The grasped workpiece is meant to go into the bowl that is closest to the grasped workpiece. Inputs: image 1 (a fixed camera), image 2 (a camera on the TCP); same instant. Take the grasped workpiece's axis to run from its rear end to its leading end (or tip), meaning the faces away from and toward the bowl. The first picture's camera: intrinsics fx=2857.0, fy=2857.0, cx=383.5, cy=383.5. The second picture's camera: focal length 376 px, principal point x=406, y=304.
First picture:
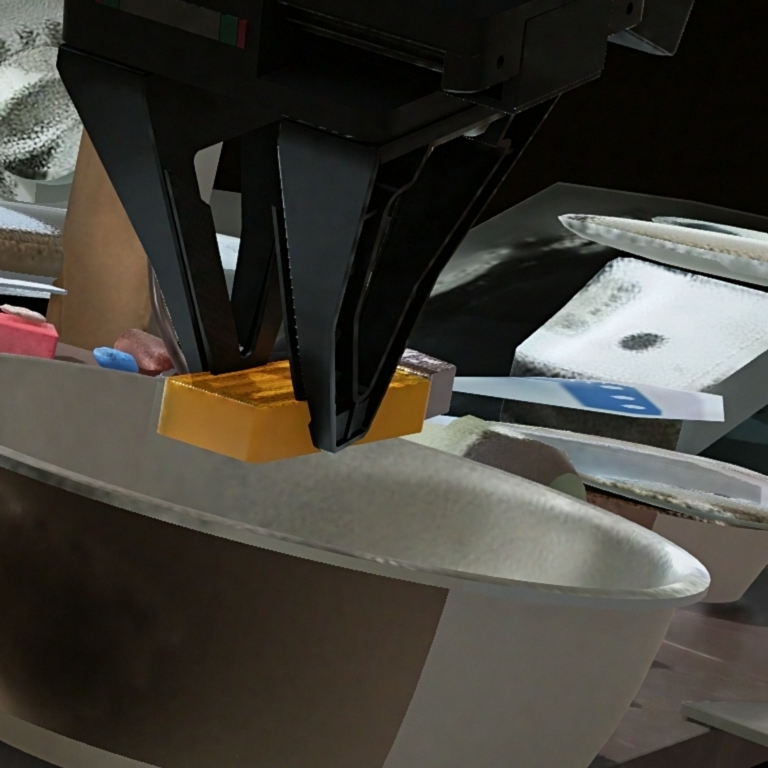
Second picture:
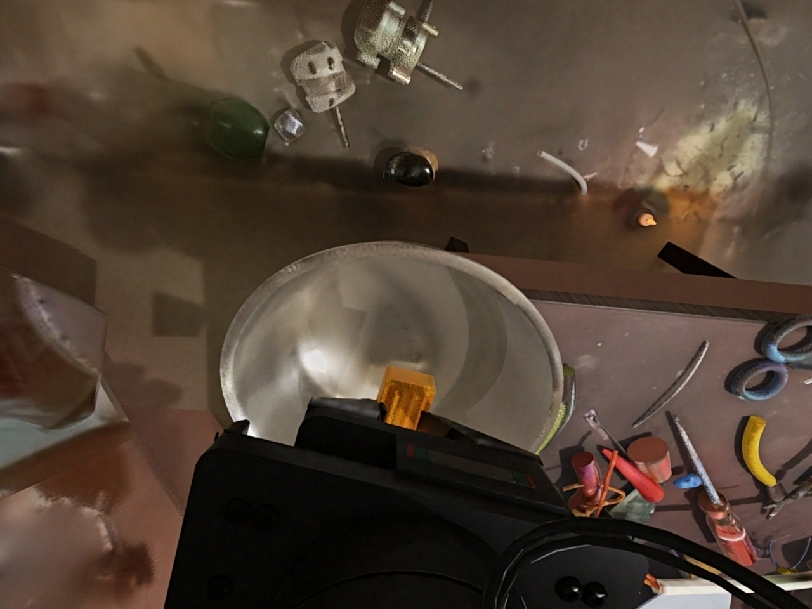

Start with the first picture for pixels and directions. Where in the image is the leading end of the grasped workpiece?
x=321, y=426
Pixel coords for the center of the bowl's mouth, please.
x=285, y=467
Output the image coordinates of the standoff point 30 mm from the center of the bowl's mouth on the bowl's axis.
x=321, y=318
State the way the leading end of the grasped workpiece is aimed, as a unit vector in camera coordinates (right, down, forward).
[-0.17, 0.96, 0.20]
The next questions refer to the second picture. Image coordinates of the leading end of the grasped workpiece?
x=387, y=436
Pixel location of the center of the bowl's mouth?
x=390, y=402
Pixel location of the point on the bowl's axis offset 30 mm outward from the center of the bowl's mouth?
x=386, y=451
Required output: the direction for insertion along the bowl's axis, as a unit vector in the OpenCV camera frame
[0.02, -0.47, 0.88]
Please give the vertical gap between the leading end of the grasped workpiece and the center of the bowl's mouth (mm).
7.4
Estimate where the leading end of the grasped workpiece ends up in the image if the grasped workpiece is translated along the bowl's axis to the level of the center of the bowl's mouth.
x=388, y=425
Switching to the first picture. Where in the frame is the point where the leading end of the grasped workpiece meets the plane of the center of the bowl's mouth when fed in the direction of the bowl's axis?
x=313, y=462
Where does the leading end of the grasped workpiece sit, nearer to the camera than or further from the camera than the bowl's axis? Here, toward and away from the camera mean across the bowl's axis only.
further
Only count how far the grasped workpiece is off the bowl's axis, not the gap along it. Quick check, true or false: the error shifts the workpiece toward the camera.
False
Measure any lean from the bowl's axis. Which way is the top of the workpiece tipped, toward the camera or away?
toward
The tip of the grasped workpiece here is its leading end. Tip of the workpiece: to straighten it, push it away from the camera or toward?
Toward
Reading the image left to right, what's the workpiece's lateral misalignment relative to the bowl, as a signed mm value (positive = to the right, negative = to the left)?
+5.0 mm
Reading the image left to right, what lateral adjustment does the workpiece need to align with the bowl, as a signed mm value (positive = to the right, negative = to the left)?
-5.0 mm
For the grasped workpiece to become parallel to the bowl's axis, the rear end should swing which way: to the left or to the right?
right
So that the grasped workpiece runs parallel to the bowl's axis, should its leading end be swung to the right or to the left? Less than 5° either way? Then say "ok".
ok
